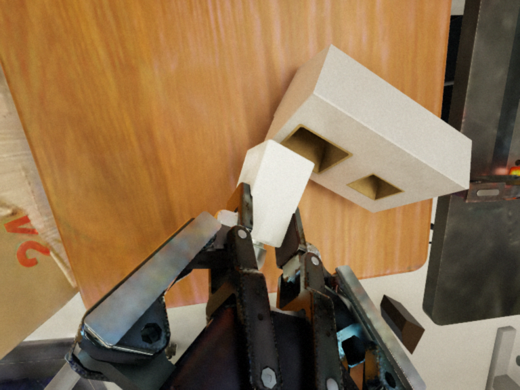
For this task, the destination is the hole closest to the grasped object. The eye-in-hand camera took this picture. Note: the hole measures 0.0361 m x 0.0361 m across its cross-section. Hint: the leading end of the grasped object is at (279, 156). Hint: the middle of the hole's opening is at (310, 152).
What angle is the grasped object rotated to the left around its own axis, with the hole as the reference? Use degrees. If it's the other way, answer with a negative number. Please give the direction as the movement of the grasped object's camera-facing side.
-8
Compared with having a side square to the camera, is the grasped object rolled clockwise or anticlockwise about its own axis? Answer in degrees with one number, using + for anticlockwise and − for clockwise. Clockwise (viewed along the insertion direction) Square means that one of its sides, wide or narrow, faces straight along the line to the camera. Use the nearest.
-24
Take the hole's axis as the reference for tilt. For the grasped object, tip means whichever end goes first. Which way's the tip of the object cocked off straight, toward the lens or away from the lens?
Toward
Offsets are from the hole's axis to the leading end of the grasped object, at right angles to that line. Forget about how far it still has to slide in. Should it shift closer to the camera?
Yes
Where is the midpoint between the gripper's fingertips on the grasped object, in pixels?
(263, 203)
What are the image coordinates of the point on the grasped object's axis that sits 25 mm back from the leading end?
(267, 190)
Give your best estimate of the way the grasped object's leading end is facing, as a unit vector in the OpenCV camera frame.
[0.33, -0.92, 0.19]
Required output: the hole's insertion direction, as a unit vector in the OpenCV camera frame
[0.34, -0.87, 0.37]
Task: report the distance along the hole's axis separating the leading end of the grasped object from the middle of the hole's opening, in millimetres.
9.3
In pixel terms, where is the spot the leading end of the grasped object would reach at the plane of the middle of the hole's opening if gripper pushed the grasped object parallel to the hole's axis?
(284, 144)
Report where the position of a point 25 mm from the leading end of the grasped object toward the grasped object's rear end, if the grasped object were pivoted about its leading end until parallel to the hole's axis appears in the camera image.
(267, 188)
